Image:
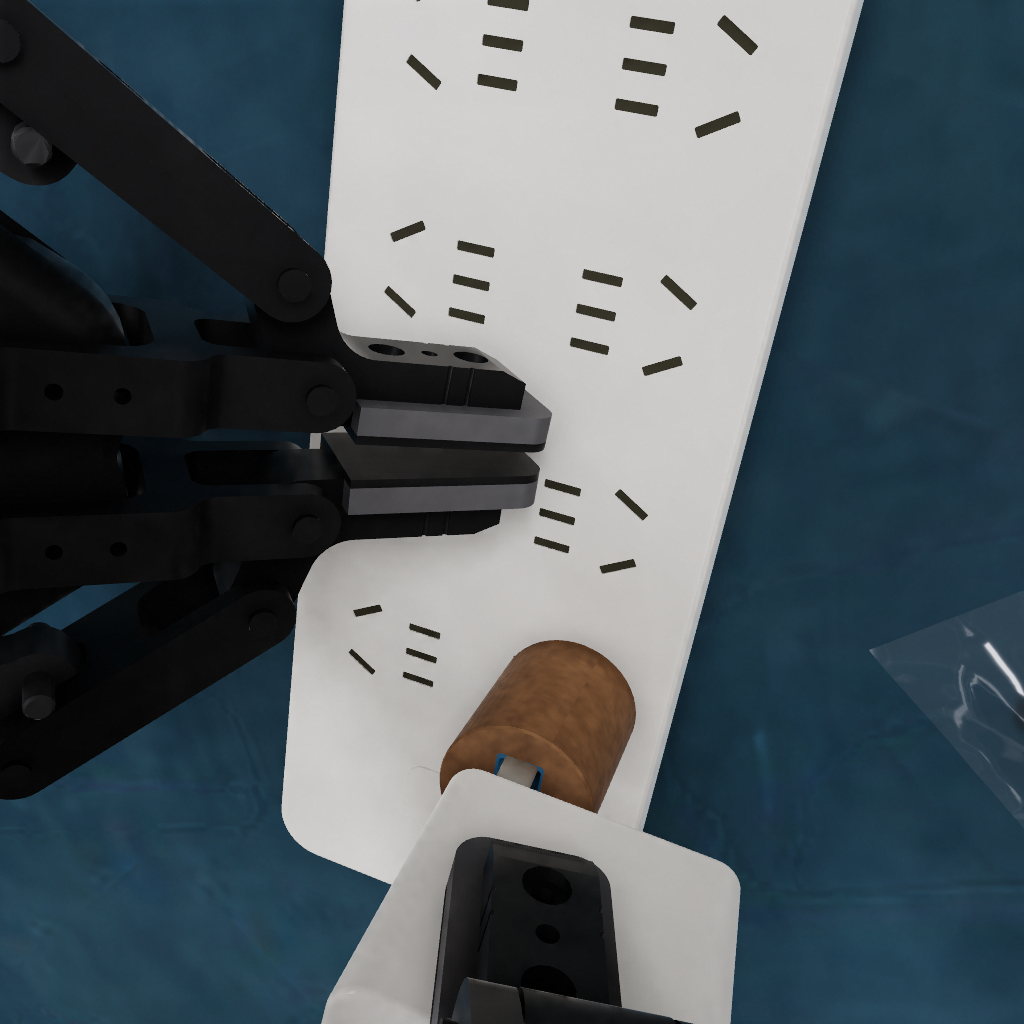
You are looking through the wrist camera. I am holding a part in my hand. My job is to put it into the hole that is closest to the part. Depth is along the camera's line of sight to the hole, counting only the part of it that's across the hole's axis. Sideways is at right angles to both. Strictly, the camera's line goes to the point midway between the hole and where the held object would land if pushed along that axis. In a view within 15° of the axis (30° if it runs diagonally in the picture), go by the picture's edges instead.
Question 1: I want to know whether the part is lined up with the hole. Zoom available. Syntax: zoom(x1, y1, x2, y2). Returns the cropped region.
zoom(410, 670, 600, 860)
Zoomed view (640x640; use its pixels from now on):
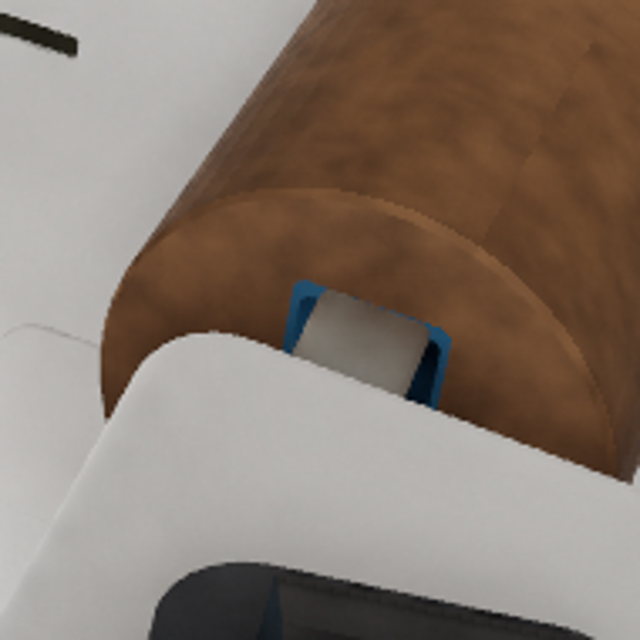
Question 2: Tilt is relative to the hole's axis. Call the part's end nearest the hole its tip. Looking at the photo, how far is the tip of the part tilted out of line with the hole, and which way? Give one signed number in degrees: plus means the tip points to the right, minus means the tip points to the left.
-3°
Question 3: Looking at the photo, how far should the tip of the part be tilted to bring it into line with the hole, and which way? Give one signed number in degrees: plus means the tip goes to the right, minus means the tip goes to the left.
3°
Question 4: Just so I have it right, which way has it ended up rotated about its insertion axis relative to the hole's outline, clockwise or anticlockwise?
Clockwise
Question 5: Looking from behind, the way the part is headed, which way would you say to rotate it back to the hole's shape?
Counterclockwise.
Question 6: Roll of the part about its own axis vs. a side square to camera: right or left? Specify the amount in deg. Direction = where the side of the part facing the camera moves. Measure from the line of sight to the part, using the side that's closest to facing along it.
Left, 6°
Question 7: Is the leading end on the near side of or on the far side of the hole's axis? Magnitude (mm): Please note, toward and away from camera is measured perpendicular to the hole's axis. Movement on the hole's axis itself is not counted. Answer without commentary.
Near side, 4.4 mm
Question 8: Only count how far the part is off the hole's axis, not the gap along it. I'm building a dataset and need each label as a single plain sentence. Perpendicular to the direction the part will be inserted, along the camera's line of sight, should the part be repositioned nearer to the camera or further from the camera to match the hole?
It should be repositioned further from the camera.
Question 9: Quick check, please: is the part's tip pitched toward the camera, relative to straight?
No
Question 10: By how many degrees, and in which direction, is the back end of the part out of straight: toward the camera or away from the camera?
4°, toward the camera
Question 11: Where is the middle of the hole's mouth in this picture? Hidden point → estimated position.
[348, 433]
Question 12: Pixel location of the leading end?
[348, 406]
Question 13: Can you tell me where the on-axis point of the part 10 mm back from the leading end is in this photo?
[299, 515]
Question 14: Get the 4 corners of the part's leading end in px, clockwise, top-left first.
[325, 282], [434, 323], [370, 528], [264, 487]
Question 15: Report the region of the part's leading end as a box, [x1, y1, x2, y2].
[264, 282, 434, 528]
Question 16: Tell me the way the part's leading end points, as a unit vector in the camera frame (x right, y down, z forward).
[0.26, -0.31, 0.91]
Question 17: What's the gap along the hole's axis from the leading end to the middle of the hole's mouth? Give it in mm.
3.2 mm
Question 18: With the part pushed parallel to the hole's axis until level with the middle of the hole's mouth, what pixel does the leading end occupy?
[366, 373]
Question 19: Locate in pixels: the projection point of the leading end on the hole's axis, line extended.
[329, 467]
